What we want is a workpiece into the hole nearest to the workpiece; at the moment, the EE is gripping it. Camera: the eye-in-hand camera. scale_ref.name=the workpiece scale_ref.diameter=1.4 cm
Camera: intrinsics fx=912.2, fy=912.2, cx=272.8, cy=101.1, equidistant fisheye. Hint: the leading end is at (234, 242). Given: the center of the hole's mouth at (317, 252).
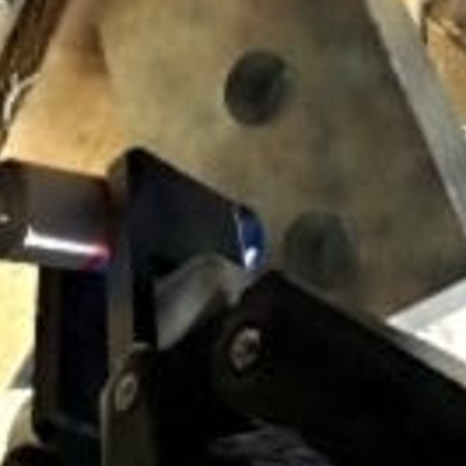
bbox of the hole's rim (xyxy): [280, 209, 355, 296]
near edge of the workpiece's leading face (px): (266, 246)
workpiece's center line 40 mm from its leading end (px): (51, 217)
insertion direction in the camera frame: [0.56, 0.20, 0.80]
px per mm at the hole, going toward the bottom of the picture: 4.8
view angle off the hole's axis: 31.6°
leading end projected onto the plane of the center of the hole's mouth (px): (337, 255)
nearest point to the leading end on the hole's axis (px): (211, 240)
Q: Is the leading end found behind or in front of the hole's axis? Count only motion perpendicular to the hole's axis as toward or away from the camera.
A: in front
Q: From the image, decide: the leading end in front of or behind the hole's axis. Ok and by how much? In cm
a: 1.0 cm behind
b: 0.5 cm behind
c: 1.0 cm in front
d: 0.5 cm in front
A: d
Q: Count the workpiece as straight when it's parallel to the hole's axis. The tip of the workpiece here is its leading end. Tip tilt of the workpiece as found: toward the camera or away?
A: As found, the tip is tilted 3.9° toward the camera.
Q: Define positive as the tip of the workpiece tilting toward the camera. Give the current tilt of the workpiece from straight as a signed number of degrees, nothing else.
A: 3.9
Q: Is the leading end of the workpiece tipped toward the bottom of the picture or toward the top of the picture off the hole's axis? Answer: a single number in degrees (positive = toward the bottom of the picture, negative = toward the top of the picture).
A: 0.2
